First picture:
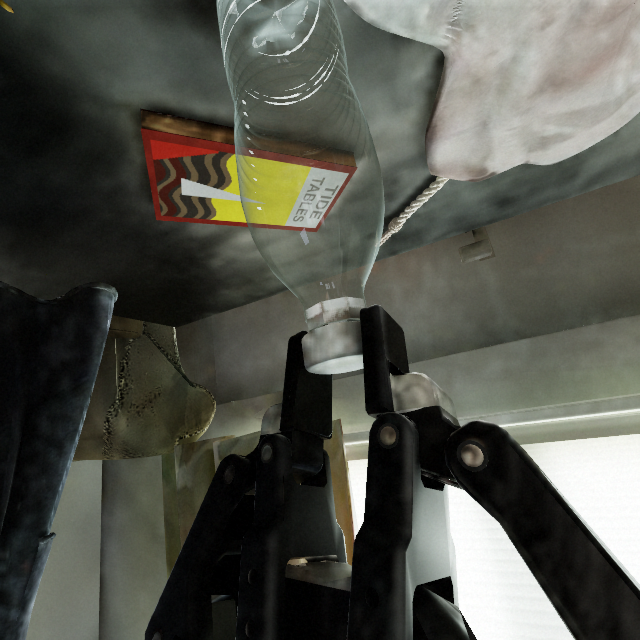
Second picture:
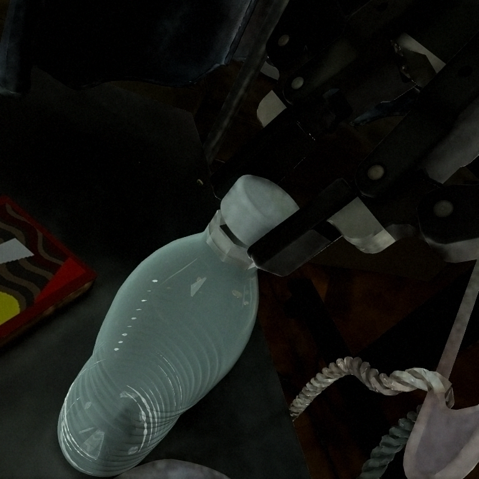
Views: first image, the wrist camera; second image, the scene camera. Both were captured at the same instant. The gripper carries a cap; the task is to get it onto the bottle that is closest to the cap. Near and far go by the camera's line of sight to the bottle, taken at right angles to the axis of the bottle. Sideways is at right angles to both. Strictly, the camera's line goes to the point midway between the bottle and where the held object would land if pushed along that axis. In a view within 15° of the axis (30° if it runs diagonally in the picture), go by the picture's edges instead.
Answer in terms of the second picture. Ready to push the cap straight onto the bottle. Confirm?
No. Tilt the cap's rear end 5° left and 3° closer to the camera, pivoting on its leading end. Shift the cap 1.8 mm left. Then push it straight on.

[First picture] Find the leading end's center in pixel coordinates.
(339, 335)

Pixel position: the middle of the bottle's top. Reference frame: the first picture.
(338, 328)

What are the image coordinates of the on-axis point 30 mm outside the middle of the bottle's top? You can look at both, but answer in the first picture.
(353, 405)

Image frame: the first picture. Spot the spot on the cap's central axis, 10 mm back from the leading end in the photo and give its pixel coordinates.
(344, 360)

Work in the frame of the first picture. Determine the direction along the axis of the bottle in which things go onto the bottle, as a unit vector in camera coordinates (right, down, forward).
[-0.17, -0.95, 0.26]

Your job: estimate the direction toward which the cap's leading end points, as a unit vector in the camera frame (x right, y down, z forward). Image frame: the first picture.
[-0.15, -0.92, 0.36]

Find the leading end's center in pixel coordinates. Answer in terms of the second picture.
(254, 224)

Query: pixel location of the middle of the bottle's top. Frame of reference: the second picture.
(245, 229)

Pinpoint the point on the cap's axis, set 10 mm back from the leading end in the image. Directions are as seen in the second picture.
(271, 205)

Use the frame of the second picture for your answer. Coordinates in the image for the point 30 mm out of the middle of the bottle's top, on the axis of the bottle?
(289, 165)

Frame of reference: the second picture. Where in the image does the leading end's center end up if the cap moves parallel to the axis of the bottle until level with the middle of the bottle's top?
(249, 231)

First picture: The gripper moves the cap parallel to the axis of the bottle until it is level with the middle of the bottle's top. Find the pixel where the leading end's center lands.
(337, 326)
